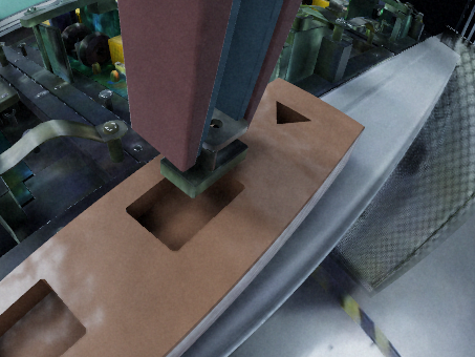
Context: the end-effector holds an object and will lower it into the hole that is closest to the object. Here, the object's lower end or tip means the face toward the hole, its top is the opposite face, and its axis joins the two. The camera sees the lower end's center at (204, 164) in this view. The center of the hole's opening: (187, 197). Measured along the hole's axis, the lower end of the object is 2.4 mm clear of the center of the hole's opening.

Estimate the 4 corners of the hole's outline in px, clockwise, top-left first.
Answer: (123, 209), (196, 153), (246, 187), (174, 253)
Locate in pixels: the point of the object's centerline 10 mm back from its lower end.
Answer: (208, 138)
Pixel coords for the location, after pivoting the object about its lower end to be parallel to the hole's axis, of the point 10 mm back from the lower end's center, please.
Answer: (206, 137)
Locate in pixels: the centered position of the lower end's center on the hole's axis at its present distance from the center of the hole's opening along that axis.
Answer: (187, 191)
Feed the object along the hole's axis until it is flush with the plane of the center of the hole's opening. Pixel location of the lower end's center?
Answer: (203, 169)
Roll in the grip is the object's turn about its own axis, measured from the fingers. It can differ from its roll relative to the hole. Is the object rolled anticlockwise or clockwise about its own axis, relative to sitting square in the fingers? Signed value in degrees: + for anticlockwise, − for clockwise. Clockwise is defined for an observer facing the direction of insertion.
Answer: 1
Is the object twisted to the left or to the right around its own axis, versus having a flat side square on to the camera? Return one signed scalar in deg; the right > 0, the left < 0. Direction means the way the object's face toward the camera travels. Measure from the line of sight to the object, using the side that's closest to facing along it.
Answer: -36
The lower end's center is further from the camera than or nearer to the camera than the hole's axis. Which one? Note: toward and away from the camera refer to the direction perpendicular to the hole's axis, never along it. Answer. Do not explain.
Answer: Further
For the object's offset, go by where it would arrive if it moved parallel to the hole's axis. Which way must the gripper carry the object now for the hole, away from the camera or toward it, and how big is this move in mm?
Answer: Toward the camera, 10.6 mm.
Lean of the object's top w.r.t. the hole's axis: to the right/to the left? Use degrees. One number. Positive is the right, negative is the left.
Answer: 3
